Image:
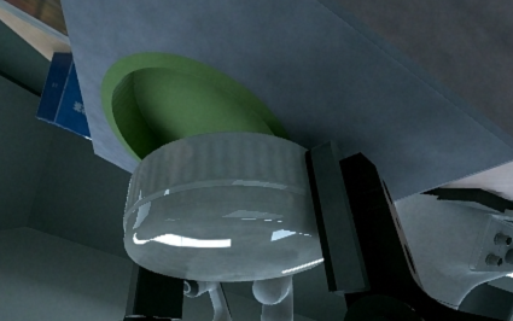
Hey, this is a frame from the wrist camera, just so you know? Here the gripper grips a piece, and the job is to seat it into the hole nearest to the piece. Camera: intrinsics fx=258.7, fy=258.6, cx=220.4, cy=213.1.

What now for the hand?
Tilt the piece's back end 21 deg left and 8 deg away from the camera, pivoting on its leading end. Shift the piece 18.8 mm left and 6.5 mm away from the camera. Then guide it straight in.
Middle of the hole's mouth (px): [196, 155]
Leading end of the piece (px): [228, 198]
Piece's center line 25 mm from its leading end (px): [230, 264]
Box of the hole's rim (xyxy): [111, 67, 286, 205]
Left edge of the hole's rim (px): [112, 111]
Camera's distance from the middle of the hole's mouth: 11.0 cm
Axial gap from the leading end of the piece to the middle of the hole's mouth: 14.6 mm
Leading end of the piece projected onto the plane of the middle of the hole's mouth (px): [242, 168]
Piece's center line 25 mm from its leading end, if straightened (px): [201, 259]
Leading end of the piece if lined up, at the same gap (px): [180, 183]
